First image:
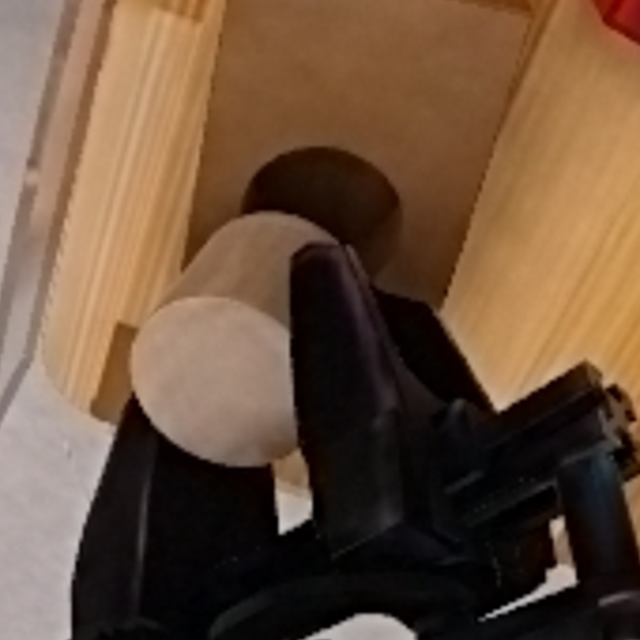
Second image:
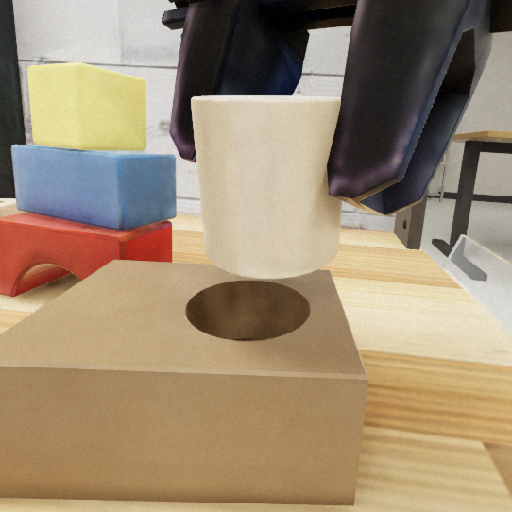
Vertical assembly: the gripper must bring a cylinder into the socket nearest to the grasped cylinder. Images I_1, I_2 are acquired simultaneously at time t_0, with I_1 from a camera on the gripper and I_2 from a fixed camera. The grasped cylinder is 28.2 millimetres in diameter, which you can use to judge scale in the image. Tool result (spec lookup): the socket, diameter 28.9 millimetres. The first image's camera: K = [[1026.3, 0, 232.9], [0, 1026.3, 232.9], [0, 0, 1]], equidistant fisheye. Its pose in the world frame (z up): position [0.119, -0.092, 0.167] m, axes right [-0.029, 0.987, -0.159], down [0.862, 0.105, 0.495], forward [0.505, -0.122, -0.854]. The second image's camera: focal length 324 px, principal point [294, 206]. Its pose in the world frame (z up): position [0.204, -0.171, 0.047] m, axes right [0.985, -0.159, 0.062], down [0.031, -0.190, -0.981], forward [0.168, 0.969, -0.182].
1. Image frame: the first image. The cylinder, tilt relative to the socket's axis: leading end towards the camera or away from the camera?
Away
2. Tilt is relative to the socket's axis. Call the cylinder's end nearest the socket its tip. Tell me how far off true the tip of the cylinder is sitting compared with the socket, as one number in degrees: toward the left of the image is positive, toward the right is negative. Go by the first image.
-9°
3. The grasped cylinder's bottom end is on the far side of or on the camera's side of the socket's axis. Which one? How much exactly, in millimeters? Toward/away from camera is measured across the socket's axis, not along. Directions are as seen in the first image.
Far side, 4.8 mm
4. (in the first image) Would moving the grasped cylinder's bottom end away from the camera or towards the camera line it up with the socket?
Towards
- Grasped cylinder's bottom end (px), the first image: [279, 290]
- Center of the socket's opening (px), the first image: [321, 221]
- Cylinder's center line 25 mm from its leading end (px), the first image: [232, 368]
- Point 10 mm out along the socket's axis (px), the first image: [316, 250]
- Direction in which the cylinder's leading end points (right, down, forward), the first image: [0.30, -0.40, 0.86]
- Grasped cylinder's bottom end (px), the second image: [273, 244]
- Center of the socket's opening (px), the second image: [249, 304]
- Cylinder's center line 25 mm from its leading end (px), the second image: [271, 124]
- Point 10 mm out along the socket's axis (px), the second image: [251, 264]
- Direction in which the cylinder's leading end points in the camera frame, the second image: [-0.01, 0.94, 0.34]
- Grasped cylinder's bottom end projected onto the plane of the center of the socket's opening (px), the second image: [269, 315]
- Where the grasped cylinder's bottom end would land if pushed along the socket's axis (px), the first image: [290, 239]
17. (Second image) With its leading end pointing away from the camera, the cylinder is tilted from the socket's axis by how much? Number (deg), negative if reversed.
9
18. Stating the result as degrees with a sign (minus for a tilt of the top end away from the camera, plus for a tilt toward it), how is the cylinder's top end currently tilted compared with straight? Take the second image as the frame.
+9°
